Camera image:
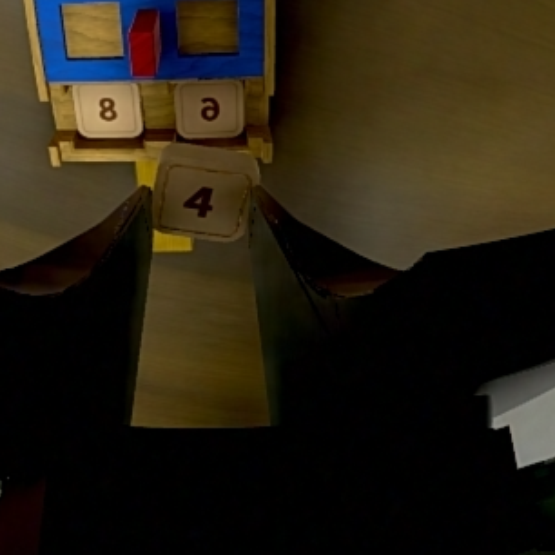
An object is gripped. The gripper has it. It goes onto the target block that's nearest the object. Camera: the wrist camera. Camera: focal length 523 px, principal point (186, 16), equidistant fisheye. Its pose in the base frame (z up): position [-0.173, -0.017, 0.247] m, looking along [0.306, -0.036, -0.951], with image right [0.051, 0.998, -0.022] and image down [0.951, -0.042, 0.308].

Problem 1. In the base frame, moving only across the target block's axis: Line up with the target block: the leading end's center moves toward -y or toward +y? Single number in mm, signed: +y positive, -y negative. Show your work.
Move to the right ≈ 2.8 mm, along [0.01, 1.00, 0.00]
Move away from the viewer ≈ 8.5 mm, along [1.00, -0.01, 0.00]
y: 2.8 × 1.0 + 8.5 × -0.01 = 2.7 mm
Answer: 2.7
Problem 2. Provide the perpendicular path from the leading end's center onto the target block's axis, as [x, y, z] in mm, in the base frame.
[8.6, 2.7, 0.0]
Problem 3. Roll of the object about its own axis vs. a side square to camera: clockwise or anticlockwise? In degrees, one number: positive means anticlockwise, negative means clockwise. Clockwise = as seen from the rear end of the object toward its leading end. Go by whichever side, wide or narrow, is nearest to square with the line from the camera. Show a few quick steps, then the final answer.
Across its leading end, its midline runs from (154, 179) to (250, 193)
Square to the camera, that would run from (154, 186) to (251, 185)
So it's rolled about 11° clockwise
Answer: -11
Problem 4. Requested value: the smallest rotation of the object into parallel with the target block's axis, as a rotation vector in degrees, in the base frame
[0, 1, 0]
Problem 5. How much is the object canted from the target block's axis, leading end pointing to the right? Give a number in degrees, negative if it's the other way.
0
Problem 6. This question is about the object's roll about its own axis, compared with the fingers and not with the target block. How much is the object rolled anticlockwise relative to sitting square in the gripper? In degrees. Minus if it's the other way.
-12
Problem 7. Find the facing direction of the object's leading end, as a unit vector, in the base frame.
[0.01, 0.00, -1.00]
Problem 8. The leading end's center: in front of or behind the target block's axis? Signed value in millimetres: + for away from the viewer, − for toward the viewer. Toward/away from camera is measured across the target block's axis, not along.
-8.5
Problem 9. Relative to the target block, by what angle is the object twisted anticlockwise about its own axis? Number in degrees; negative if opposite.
-13
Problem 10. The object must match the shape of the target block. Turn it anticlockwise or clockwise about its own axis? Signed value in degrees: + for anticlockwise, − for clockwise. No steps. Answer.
13
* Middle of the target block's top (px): (209, 108)
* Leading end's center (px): (202, 186)
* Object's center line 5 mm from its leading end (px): (203, 197)
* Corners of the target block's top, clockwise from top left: (172, 78), (244, 75), (244, 137), (176, 139)
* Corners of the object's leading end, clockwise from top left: (162, 138), (262, 153), (239, 228), (147, 215)
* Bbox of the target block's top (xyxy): [172, 75, 244, 139]
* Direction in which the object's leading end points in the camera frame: [0.02, -0.30, 0.95]
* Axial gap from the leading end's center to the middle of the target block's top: 64.1 mm
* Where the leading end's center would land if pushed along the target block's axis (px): (202, 90)
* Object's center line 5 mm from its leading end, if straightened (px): (203, 197)
